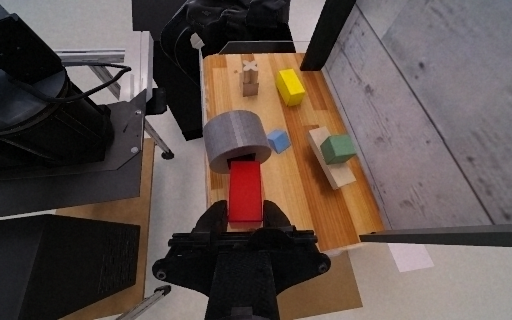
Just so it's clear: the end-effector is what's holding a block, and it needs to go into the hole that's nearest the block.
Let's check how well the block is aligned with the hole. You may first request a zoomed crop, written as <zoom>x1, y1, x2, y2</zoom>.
<zoom>180, 110, 300, 230</zoom>
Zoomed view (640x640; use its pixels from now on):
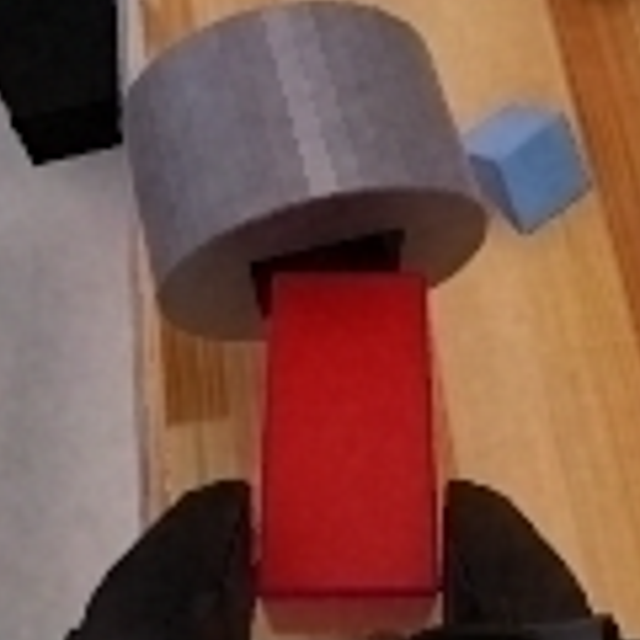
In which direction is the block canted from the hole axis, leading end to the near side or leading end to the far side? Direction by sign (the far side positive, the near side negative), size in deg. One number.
+10
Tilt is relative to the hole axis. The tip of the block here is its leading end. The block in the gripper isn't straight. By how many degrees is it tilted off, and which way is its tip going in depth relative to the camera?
10°, tip away from the camera
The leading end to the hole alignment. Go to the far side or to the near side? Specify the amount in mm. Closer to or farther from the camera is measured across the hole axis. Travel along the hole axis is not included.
Unclear from this view: probably between 11.0 mm to the near side and 1.0 mm to the far side. I'd look again from closer, or from another side.
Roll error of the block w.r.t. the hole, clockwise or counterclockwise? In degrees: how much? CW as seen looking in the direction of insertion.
0°
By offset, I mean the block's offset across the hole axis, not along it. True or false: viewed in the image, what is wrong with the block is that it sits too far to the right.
True
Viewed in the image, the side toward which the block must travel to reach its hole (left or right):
Left
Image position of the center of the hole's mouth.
[328, 275]
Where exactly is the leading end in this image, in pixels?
[349, 308]
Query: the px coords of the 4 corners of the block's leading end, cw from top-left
[271, 271], [426, 270], [418, 341], [281, 342]
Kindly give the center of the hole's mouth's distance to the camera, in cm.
19.2 cm
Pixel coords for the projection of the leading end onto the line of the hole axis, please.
[337, 305]
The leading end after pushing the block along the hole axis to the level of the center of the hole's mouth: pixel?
[341, 278]
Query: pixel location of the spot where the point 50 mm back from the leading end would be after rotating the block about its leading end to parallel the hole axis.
[419, 554]
